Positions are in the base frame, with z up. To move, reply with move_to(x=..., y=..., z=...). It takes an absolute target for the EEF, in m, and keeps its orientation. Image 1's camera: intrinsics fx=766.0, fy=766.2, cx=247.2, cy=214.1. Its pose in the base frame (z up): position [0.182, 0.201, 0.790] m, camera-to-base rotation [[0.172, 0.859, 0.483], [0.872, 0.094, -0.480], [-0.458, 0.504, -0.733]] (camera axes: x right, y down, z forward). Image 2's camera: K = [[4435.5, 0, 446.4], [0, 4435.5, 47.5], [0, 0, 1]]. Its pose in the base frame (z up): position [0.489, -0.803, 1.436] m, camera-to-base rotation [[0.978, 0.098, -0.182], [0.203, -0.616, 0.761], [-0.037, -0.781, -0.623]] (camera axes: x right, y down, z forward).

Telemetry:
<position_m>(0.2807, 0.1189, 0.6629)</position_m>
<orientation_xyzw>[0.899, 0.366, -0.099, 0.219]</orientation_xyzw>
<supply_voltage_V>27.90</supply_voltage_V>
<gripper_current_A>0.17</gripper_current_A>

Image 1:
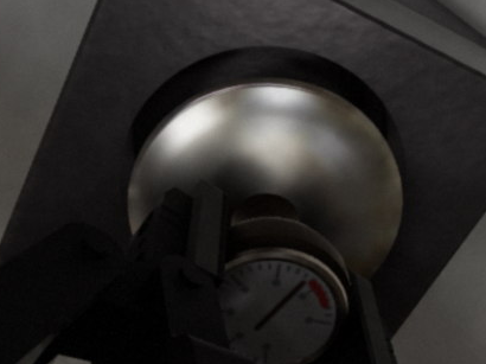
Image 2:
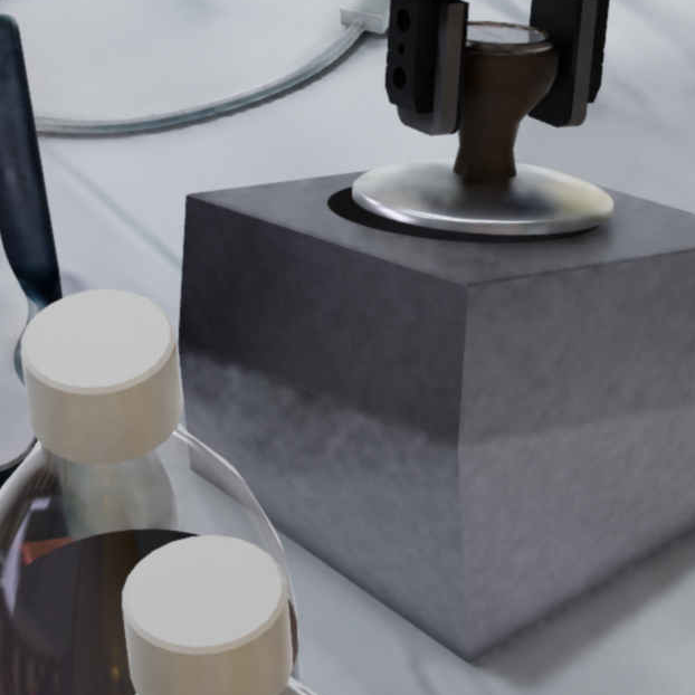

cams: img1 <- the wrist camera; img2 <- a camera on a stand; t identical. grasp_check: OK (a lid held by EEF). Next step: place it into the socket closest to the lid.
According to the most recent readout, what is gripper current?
0.17 A
